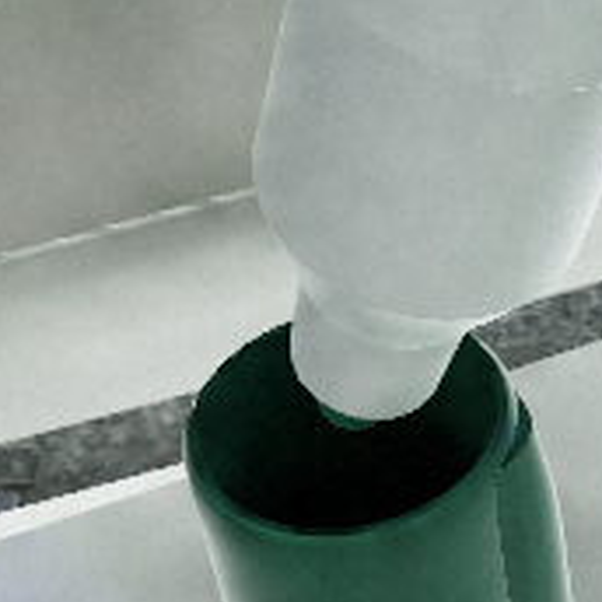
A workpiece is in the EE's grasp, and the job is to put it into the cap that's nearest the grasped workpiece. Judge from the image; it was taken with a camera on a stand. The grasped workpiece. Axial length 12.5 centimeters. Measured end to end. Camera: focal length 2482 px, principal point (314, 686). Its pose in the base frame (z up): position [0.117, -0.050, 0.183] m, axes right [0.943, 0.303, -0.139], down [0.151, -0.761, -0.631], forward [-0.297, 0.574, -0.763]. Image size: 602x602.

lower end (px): (347, 412)
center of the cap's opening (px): (346, 418)
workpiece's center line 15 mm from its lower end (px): (416, 199)
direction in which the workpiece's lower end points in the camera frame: [-0.18, 0.50, 0.85]
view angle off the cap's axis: 46 deg
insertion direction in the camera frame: [0.14, 0.63, 0.76]
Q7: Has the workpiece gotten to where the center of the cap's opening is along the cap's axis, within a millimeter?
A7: yes
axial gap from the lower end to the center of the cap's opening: 0.6 mm
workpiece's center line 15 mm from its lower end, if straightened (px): (302, 159)
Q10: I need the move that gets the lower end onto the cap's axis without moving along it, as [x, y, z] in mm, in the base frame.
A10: [-0.2, 0.1, 0.0]
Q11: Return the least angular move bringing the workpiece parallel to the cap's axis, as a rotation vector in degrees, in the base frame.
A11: [-3, -20, 0]
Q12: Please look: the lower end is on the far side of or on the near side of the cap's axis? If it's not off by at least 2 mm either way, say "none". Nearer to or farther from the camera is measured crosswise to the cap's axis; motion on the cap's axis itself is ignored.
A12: none
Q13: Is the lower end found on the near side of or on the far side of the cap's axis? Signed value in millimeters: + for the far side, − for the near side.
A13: -0.2
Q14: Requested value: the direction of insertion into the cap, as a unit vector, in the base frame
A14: [0.00, 0.00, -1.00]
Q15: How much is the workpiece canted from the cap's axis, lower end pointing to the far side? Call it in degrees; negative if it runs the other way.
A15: 11
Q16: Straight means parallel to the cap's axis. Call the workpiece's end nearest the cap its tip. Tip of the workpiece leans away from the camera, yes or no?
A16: Yes
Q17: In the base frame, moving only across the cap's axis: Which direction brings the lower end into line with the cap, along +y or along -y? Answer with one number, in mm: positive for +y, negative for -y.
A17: 0.1
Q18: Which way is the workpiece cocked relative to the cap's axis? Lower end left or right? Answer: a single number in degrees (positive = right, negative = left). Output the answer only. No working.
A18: -17
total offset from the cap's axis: 0.2 mm
